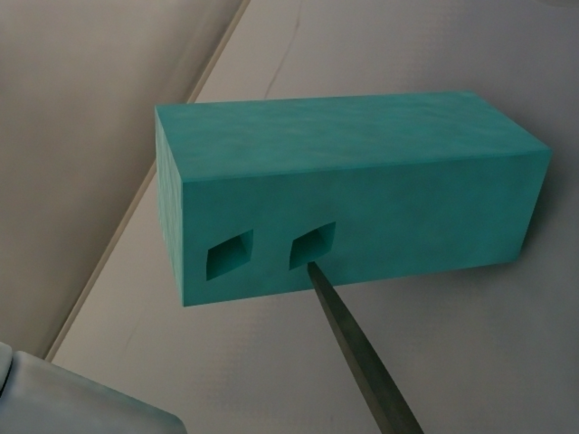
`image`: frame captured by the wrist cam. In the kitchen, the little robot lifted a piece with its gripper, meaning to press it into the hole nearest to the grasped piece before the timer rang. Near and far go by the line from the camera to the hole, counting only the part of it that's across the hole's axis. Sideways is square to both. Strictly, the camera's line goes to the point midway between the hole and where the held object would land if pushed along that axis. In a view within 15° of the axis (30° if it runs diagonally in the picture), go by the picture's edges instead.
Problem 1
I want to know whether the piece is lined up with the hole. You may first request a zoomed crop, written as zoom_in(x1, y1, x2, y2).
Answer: zoom_in(250, 180, 450, 380)
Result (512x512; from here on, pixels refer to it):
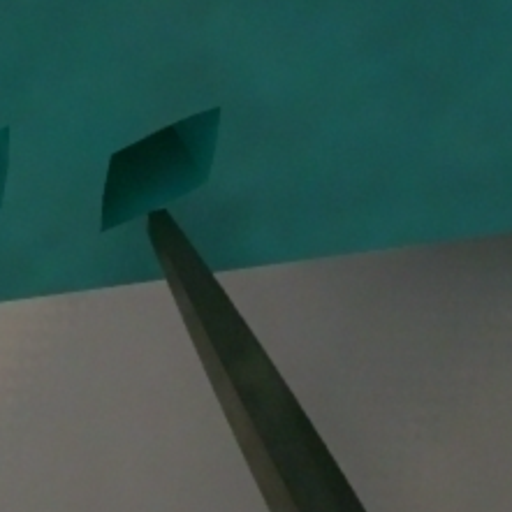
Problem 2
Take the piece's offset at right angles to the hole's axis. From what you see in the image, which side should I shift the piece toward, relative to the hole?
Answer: The right
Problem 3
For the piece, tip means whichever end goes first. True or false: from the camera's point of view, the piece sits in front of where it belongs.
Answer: False
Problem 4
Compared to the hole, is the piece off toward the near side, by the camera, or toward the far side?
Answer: Toward the far side, 3.3 mm.
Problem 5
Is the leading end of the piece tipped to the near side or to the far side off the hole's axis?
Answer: near side
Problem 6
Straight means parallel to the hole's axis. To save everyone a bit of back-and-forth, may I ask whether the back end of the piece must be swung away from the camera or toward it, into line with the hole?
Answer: Toward
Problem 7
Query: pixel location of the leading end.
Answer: (153, 216)
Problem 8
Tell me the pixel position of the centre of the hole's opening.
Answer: (160, 168)
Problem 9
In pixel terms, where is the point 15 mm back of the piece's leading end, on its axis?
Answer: (225, 347)
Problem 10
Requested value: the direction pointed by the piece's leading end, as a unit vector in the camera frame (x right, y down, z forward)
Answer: [-0.33, -0.59, 0.74]
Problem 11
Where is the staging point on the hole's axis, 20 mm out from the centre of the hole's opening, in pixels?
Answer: (254, 329)
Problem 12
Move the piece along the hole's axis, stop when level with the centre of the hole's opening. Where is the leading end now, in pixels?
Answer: (150, 209)
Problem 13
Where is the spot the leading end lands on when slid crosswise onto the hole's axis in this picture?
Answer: (163, 175)
